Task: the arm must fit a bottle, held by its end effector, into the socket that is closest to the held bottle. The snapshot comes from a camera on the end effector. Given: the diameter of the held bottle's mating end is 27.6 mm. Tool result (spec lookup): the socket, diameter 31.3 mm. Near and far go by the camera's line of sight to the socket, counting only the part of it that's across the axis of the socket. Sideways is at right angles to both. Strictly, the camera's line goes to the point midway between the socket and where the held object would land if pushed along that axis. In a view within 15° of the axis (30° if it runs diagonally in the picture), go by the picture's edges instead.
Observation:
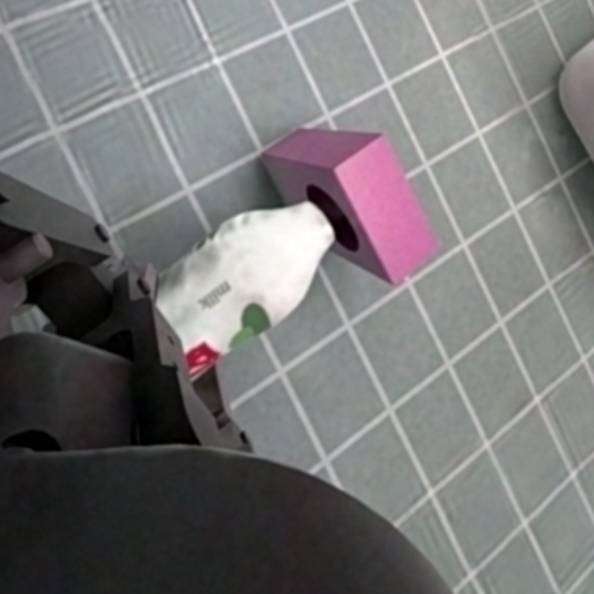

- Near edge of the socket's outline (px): (342,210)
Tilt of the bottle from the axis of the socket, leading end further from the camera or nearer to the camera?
Nearer
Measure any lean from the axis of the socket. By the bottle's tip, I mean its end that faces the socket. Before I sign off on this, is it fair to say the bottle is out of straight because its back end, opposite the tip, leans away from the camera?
Yes
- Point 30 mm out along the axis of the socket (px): (269,264)
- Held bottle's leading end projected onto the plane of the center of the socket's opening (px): (333,210)
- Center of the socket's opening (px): (331,217)
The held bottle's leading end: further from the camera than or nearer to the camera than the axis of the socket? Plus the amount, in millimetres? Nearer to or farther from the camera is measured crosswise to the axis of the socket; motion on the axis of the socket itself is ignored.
8 mm nearer
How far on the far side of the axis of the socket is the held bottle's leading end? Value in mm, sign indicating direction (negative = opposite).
-8
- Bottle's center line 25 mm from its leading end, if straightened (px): (266,260)
